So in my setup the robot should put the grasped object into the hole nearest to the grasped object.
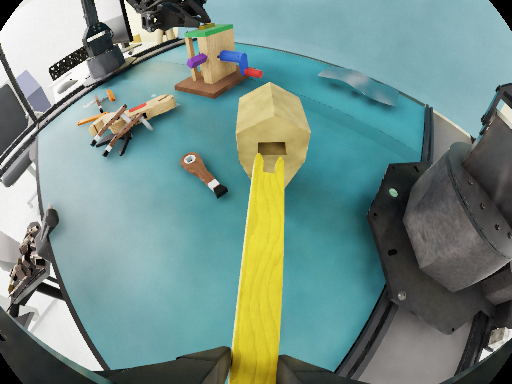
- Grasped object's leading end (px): (268, 158)
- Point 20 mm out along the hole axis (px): (274, 169)
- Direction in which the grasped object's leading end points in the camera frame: [0.08, -0.80, 0.60]
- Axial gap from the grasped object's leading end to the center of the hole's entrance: 17.3 mm
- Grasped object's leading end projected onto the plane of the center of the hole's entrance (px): (267, 140)

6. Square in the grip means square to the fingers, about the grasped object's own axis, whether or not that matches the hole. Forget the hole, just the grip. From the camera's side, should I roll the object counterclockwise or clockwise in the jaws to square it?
counterclockwise

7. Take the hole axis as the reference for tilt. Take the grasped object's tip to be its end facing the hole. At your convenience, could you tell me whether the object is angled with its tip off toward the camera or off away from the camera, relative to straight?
Away

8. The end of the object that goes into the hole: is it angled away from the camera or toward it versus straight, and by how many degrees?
Away from the camera, 2.3°

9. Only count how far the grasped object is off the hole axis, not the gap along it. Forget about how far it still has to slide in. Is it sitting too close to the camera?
Yes

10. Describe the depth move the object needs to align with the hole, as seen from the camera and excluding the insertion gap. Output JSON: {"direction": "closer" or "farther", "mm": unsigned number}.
{"direction": "farther", "mm": 7.8}

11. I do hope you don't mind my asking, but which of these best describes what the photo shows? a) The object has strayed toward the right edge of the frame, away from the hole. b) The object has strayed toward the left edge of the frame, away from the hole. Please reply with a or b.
b

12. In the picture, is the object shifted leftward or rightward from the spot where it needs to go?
It's shifted leftward.

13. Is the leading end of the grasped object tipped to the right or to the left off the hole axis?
Right

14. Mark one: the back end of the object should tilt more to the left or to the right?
right
